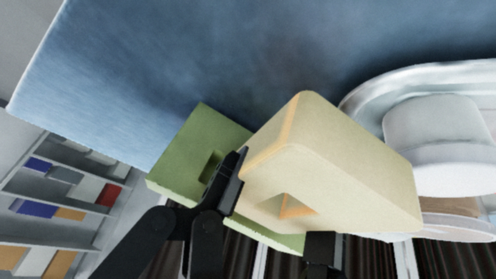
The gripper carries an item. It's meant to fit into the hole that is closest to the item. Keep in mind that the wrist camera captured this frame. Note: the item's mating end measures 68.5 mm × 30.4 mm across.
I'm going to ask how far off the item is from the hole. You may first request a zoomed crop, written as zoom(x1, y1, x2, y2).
zoom(180, 9, 450, 279)
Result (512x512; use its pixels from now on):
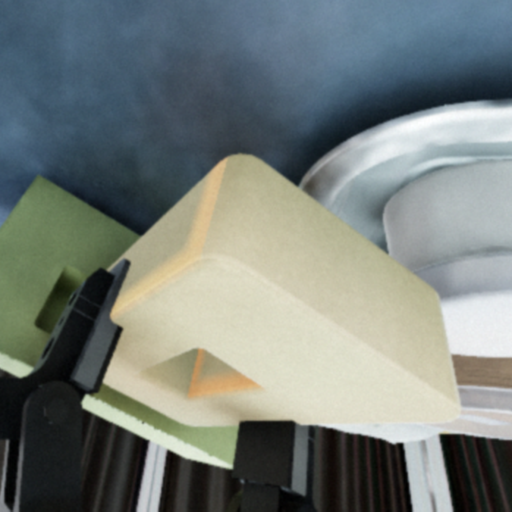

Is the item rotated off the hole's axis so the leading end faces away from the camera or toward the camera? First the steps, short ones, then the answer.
Leading end at (133, 359)
50 mm back along its center line: (205, 337)
If it were straight, that would be at (198, 343)
The difference has a component of 8.6 px away from the camera
At about 2.54 px/mm, that's 8.6 / 2.54 = 3.4 mm
Its tail end leans asin(3.4 / 50) = 4° that way, so its leading end points toward the camera
Answer: Toward

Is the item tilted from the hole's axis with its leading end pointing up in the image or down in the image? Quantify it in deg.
1° down

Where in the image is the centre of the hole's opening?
(118, 329)

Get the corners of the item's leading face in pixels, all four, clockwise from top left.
(84, 294), (198, 359), (183, 425), (54, 359)

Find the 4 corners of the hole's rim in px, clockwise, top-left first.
(66, 263), (189, 332), (170, 396), (32, 325)

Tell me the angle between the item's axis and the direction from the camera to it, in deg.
29

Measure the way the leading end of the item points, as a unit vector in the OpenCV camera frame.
[-0.45, 0.40, 0.80]

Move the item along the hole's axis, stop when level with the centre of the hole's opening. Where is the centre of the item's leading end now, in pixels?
(129, 360)

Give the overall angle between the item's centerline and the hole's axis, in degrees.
4
